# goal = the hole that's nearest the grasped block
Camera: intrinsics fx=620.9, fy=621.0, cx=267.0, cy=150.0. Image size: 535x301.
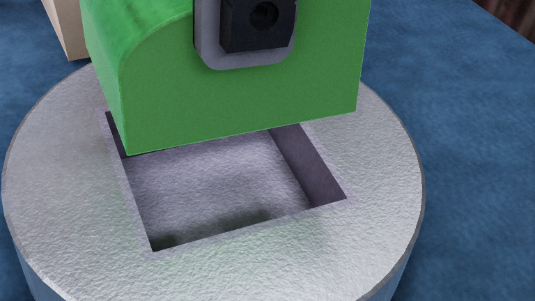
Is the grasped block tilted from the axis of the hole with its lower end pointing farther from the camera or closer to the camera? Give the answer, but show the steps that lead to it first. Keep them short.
Lower end at (211, 77)
10 mm back along its center line: (210, 46)
If it were straight, that would be at (211, 49)
The difference has a component of 3.4 px farther from the camera
At about 2.08 px/mm, that's 3.4 / 2.08 = 1.6 mm
Its back end leans asin(1.6 / 10) = 9° that way, so its lower end points closer to the camera
=> closer
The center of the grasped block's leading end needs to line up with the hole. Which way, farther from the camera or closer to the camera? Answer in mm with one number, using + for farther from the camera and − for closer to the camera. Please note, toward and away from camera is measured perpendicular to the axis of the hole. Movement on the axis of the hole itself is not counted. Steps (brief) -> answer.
Lower end at (211, 77), hole at (220, 153)
Gap along the axis ≈ 34.2 mm
Pushed straight in, it lands at (209, 158)
Its miss has a component of 5.8 px closer to the camera
Scale that way ≈ 2.13 px/mm
Offset = 5.8 / 2.13 = 2.7 mm
=> 2.7
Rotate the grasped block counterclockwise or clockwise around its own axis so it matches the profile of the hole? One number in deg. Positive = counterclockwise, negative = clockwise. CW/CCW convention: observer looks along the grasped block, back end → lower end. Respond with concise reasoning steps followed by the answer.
Across its lower end, its midline runs from (103, 94) to (307, 62)
Matched to the hole, that would run from (104, 95) to (306, 61)
So it's rolled about 1° clockwise
=> 1
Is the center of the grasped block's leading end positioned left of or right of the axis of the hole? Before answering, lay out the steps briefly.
Lower end at (211, 77), hole at (220, 153)
Gap along the axis ≈ 34.2 mm
Pushed straight in, it lands at (209, 158)
Its miss has a component of 10.6 px left
Scale that way ≈ 3.0 px/mm
Offset = 10.6 / 3.0 = 3.5 mm
=> left
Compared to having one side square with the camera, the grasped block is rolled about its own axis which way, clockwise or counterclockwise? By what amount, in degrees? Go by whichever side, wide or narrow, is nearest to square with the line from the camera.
counterclockwise, 18°
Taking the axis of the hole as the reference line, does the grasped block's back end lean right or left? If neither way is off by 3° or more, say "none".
none
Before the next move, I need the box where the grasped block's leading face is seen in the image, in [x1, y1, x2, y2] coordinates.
[85, 22, 356, 157]
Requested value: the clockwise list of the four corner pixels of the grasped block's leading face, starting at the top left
(85, 46), (269, 22), (356, 112), (127, 157)
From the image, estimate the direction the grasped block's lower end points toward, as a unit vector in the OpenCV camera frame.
[-0.04, 0.81, 0.58]
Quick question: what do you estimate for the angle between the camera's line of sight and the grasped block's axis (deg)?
61°
